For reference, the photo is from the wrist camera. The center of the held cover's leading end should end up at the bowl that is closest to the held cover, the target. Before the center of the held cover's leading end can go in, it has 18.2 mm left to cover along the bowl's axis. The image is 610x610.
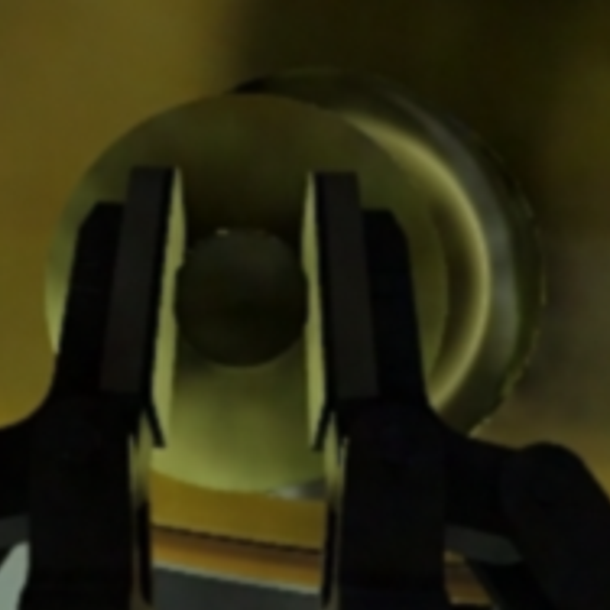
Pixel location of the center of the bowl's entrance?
[297, 285]
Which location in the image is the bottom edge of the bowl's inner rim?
[309, 487]
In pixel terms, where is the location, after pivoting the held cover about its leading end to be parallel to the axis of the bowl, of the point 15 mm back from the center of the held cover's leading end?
[209, 295]
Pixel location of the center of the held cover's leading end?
[245, 293]
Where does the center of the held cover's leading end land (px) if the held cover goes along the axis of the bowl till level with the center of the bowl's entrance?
[281, 291]
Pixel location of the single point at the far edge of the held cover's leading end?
[45, 300]
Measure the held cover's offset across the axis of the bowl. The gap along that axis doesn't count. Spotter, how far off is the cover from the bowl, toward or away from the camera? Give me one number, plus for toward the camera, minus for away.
-4 mm
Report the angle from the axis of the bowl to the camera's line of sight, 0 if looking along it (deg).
20
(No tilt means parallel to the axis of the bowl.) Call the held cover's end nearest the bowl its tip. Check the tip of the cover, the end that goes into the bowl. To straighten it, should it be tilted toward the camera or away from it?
Toward the camera
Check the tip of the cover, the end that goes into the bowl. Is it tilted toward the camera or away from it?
Away from it
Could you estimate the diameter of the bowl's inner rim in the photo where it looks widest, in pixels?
403
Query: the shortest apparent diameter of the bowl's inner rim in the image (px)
380
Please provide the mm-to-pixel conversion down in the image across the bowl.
4.9
